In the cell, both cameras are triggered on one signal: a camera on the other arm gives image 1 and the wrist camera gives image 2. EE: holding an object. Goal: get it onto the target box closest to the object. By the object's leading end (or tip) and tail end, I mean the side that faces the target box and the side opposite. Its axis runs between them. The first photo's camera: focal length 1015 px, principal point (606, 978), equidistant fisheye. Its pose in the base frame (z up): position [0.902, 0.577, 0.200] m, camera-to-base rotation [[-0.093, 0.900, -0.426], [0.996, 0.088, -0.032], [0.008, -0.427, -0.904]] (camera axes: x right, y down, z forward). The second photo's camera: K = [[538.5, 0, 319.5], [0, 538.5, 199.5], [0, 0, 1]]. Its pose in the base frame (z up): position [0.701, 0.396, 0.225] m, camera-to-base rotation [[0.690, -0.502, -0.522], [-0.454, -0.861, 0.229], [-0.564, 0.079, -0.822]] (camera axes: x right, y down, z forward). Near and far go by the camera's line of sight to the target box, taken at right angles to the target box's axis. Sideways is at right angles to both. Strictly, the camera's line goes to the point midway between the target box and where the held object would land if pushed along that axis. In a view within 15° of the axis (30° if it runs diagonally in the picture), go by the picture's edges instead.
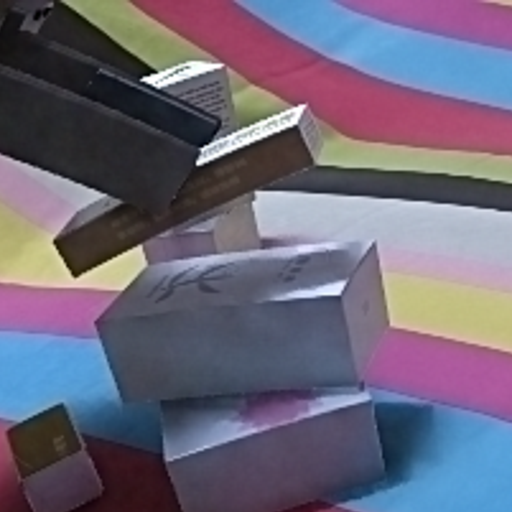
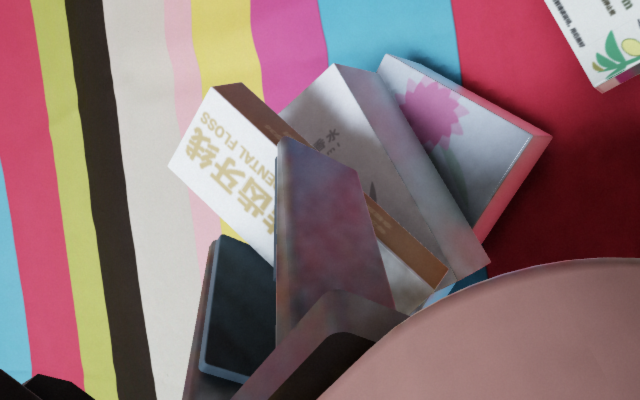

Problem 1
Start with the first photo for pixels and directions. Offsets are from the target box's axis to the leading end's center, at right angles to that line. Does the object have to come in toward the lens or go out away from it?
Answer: out
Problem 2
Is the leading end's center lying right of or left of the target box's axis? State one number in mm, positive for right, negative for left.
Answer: -5.3
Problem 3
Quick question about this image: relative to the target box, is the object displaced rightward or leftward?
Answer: It's displaced leftward.
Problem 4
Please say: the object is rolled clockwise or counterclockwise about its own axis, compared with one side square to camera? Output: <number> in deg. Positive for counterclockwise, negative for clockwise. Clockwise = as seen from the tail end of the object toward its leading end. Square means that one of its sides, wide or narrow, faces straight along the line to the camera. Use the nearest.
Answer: -15.8
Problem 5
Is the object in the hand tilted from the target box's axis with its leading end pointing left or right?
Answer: Right
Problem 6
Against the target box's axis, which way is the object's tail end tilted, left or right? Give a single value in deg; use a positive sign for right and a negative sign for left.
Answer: -12.3
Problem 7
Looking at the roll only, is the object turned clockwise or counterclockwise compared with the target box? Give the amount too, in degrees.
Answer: Counterclockwise, 14.4°
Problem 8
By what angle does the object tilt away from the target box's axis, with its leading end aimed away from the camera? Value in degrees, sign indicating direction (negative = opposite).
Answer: -6.1
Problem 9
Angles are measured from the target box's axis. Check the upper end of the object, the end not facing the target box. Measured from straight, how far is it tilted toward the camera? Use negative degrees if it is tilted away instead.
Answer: -6.1°
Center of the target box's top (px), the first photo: (233, 276)
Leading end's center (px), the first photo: (198, 206)
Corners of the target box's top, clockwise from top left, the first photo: (145, 264), (377, 238), (339, 294), (91, 323)
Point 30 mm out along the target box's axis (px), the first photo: (213, 194)
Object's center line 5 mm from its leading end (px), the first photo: (191, 193)
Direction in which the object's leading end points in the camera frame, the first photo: [0.23, 0.43, 0.87]
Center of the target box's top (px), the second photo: (347, 197)
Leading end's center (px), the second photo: (313, 207)
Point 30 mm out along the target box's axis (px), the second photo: (294, 205)
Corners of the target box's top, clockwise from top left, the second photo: (256, 130), (334, 60), (460, 280), (359, 332)
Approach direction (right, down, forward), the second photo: [0.56, -0.08, 0.82]
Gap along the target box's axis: 28.5 mm
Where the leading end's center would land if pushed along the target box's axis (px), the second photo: (362, 199)
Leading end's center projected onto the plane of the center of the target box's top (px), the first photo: (217, 283)
